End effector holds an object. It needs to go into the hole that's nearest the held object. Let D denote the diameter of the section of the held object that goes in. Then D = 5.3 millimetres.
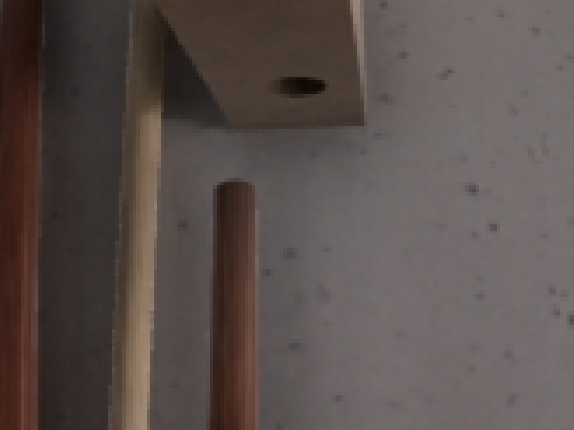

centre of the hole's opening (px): x=296, y=86
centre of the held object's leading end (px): x=234, y=183
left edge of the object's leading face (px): x=212, y=183
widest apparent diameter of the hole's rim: 63 px
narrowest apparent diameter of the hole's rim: 20 px
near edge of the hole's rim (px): x=297, y=76
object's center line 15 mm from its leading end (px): x=233, y=321
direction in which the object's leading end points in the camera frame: [0.02, -0.97, 0.26]
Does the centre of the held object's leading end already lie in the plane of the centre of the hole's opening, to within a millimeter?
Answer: no
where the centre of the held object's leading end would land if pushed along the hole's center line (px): x=235, y=74
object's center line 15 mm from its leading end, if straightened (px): x=233, y=321
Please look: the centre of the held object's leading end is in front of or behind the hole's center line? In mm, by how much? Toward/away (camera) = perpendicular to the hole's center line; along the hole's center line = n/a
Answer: 4.5 mm in front
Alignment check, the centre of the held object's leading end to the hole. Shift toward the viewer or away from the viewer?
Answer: away
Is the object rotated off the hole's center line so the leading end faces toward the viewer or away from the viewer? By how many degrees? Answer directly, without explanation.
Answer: 0°
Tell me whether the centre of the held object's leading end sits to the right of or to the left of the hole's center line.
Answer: left
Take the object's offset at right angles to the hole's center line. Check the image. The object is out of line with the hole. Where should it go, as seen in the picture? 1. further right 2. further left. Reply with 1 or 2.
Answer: 1
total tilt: 0°
